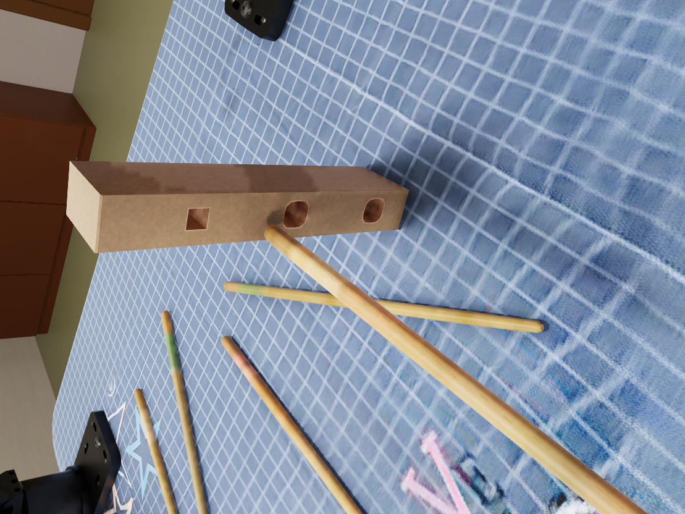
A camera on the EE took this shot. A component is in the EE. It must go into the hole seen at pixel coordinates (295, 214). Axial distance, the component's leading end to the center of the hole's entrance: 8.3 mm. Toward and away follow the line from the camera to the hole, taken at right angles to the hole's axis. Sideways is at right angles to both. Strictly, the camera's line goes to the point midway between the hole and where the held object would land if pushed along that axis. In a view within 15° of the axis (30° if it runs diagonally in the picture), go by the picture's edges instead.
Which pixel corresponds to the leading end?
[269, 230]
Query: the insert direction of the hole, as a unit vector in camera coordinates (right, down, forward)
[-0.59, -0.39, 0.71]
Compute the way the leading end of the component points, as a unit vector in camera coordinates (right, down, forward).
[-0.57, -0.40, 0.72]
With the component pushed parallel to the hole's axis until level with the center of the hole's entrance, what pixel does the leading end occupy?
[259, 222]
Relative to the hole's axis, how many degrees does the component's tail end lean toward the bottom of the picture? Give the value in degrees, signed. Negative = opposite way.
+1
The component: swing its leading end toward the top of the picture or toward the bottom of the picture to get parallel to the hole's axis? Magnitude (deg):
Down, 1°
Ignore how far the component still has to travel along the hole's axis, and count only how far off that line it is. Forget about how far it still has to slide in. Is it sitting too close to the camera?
Yes
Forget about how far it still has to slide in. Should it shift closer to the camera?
No
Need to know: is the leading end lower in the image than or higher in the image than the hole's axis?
Lower
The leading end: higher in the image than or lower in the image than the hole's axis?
Lower
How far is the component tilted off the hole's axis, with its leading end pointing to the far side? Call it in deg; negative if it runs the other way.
+1
